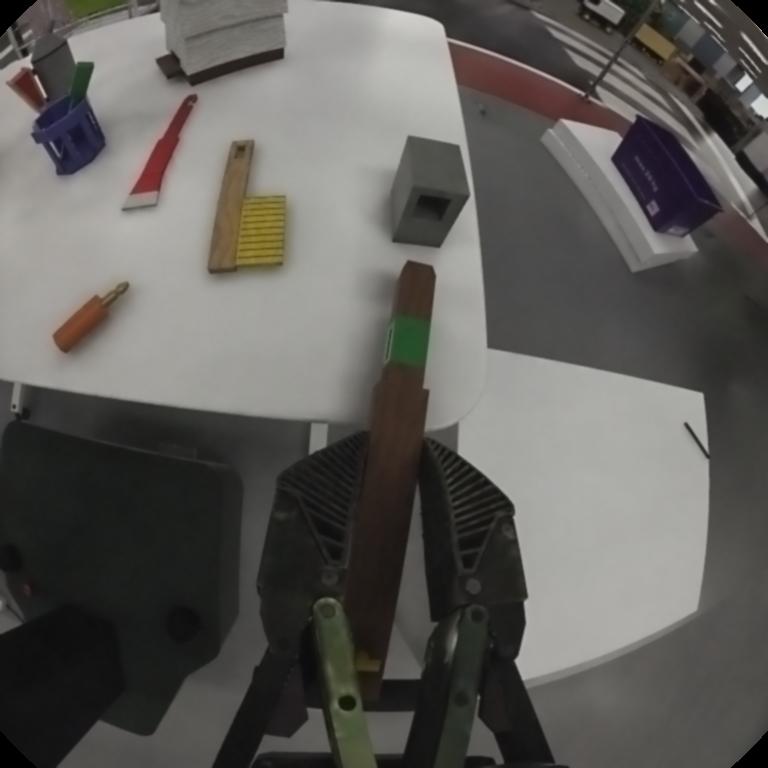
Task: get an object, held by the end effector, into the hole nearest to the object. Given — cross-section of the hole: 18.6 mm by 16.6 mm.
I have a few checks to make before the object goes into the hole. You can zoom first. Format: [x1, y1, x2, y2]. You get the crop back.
[300, 170, 540, 410]
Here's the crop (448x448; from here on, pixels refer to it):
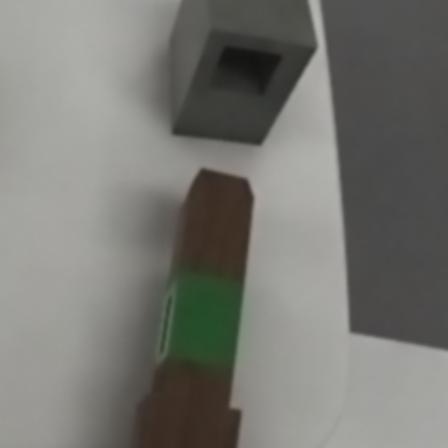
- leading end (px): (217, 185)
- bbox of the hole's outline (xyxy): [207, 45, 283, 96]
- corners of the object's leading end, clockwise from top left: (199, 165), (250, 177), (234, 203), (187, 193)
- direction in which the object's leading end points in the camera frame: [0.15, -0.97, 0.20]
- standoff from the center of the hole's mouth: 34.4 mm
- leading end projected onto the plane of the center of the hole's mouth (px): (210, 87)

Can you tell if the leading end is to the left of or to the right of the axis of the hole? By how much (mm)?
left, 9.9 mm

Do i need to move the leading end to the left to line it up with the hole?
no

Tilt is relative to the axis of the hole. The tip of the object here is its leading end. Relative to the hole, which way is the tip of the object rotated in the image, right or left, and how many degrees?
Right, 9 degrees

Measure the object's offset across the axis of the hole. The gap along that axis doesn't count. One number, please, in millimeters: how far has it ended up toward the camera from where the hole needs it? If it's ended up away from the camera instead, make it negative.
-6.0 mm
